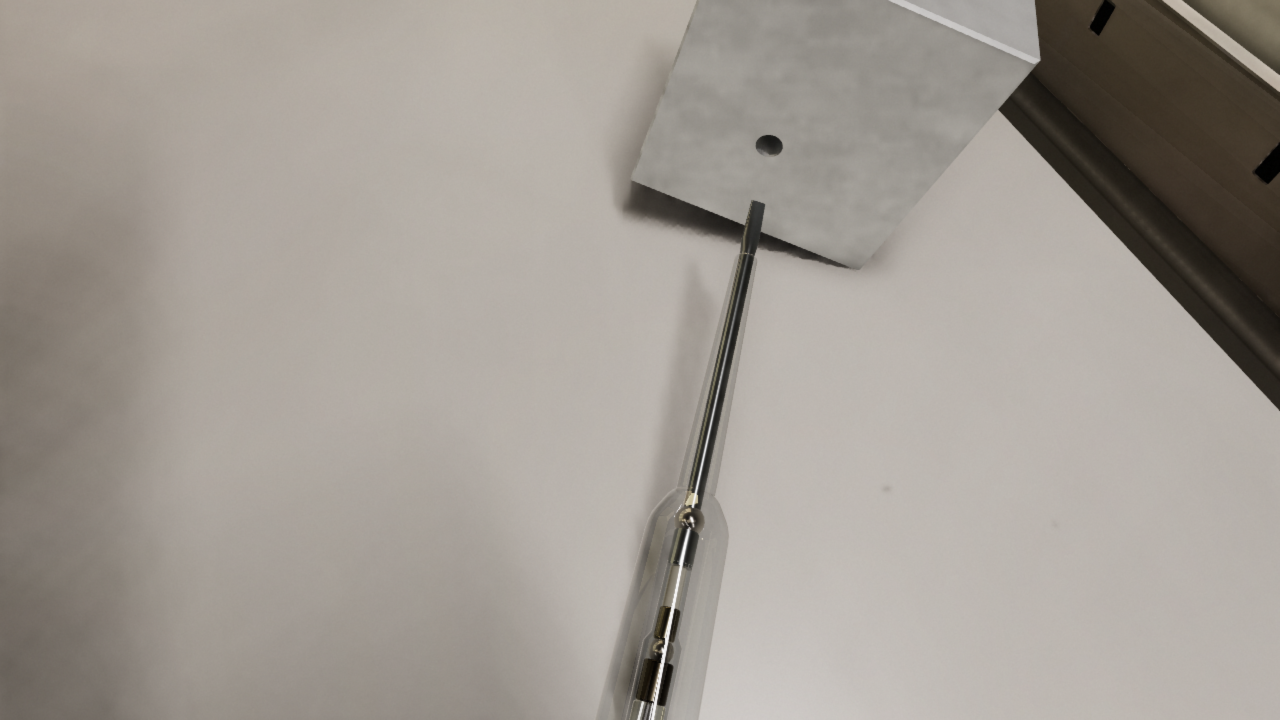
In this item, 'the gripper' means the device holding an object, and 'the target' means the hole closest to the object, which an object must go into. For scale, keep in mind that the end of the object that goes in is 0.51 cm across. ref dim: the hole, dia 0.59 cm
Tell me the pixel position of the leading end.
(758, 202)

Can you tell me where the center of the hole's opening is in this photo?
(769, 146)

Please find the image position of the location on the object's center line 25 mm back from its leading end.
(735, 309)

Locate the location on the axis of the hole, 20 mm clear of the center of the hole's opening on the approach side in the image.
(754, 209)

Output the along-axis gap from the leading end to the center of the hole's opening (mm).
19

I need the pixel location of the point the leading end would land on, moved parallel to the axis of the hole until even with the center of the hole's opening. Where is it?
(772, 140)

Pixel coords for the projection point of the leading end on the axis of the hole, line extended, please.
(755, 207)

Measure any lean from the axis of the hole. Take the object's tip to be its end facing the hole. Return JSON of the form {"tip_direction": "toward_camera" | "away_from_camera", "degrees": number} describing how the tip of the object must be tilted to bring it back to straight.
{"tip_direction": "away_from_camera", "degrees": 10}

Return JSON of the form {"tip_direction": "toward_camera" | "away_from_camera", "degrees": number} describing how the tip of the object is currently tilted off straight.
{"tip_direction": "toward_camera", "degrees": 10}

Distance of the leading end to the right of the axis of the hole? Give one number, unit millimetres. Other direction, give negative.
0

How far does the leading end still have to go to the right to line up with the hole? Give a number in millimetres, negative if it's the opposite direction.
0

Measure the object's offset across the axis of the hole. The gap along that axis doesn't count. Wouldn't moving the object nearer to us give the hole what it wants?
No
